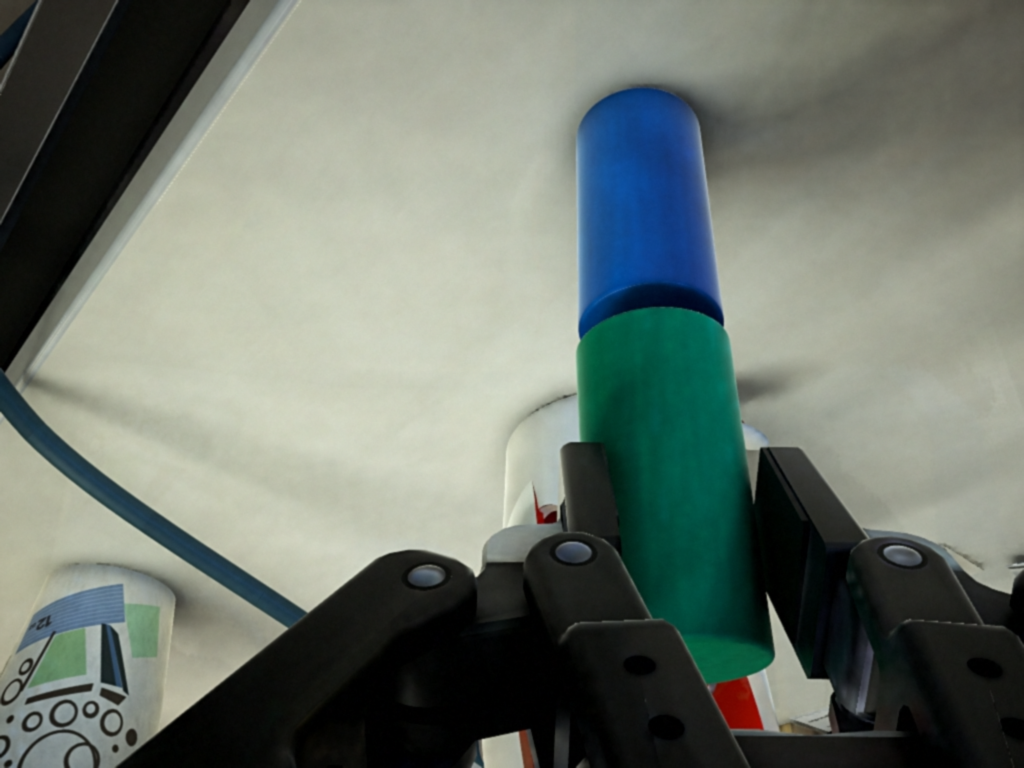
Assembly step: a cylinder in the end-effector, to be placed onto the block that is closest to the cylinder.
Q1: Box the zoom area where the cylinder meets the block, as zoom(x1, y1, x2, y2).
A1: zoom(310, 120, 930, 740)
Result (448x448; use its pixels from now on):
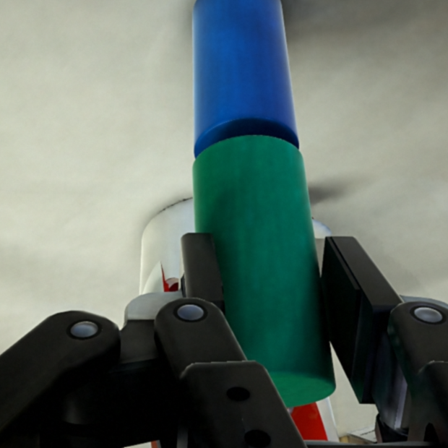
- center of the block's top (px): x=246, y=153
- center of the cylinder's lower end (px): x=247, y=165
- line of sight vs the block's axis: 51°
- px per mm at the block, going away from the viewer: 2.2
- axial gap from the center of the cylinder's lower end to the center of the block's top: 0.0098 m
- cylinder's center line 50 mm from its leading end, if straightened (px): x=259, y=339
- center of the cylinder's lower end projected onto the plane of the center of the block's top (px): x=245, y=138

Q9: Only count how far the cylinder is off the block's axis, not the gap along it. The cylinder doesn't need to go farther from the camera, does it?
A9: Yes, it does.

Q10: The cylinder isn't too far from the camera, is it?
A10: No, it isn't.

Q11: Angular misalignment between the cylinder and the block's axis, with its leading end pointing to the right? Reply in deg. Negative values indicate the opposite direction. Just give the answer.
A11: -1

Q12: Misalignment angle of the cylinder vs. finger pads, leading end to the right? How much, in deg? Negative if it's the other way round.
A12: -1

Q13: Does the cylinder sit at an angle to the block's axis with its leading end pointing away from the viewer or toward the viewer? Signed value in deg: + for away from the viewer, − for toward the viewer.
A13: -6

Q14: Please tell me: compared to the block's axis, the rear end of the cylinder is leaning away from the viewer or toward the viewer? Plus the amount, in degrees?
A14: away, 6°
